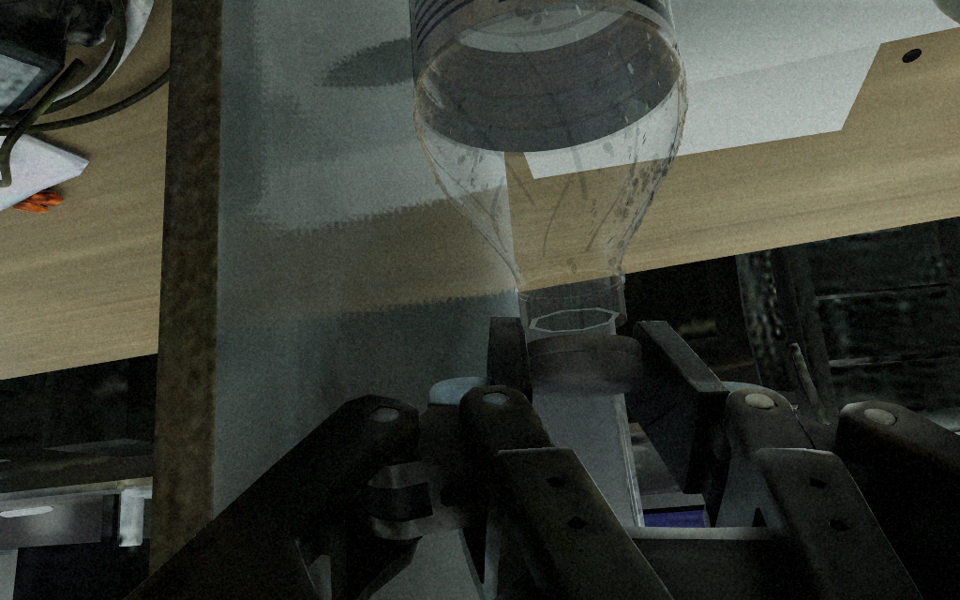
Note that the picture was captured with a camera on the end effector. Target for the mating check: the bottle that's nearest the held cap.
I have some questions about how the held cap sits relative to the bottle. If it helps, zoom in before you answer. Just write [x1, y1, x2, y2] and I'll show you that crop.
[460, 250, 670, 460]
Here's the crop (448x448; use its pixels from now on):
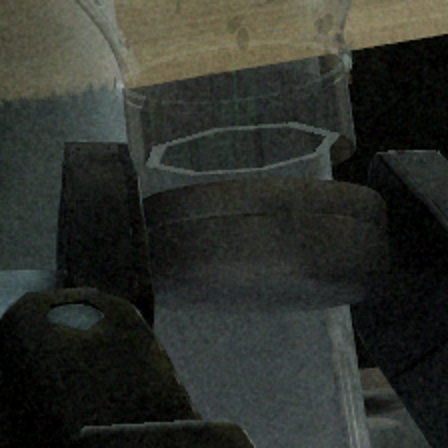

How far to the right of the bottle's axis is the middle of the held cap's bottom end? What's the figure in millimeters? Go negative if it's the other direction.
0.8

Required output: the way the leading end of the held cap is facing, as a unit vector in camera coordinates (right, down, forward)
[-0.02, -0.96, 0.27]

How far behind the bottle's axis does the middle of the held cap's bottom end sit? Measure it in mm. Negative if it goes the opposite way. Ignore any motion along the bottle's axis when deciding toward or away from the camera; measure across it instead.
-2.3

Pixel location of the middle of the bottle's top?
(241,150)

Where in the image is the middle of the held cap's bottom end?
(255,206)

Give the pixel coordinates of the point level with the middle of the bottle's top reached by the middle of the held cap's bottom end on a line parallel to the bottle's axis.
(248,144)

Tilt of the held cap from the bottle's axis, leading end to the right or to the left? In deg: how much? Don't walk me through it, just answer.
4 degrees right

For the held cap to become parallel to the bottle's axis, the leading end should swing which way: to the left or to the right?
Left

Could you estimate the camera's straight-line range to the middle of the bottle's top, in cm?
17.1 cm

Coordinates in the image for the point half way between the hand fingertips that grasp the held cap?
(243,225)

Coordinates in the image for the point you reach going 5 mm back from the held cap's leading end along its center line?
(258,253)
